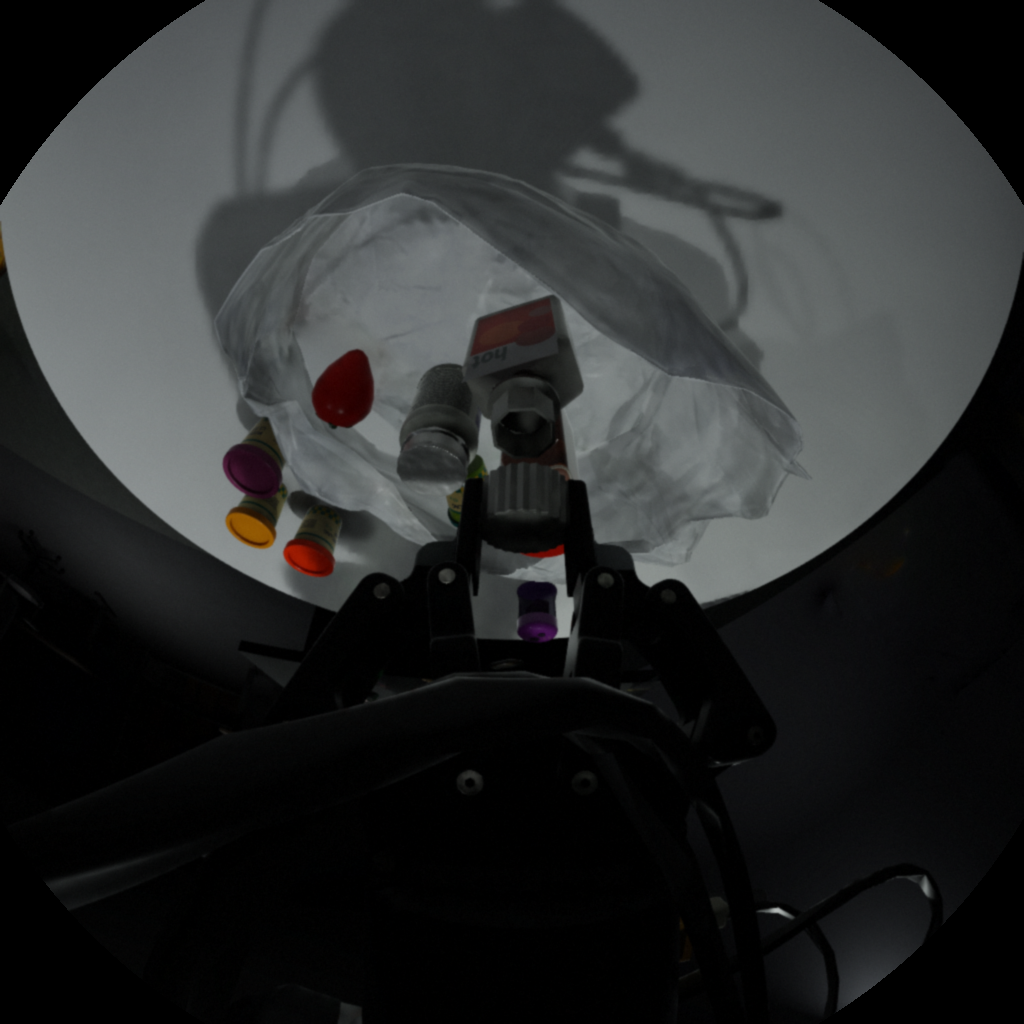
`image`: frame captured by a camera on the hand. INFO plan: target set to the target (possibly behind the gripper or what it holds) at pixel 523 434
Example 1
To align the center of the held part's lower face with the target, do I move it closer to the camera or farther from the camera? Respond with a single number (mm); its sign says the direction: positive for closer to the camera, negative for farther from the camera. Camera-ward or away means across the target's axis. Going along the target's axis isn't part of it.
5.5

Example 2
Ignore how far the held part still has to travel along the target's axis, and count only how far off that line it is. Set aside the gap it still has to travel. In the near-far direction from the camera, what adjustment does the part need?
Move it nearer the camera.

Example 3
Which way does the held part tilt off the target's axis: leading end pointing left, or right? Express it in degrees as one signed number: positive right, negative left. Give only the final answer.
1

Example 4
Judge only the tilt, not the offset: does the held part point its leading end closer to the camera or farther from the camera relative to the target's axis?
Closer

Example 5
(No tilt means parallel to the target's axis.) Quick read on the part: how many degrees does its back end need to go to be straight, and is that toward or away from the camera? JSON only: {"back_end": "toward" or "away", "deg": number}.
{"back_end": "toward", "deg": 11}
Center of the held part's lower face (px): (525, 489)
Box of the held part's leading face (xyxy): [480, 461, 570, 512]
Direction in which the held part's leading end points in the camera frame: [0.03, -0.86, 0.51]
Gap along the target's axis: 26.2 mm
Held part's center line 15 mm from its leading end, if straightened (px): (525, 520)
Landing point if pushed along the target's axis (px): (525, 444)
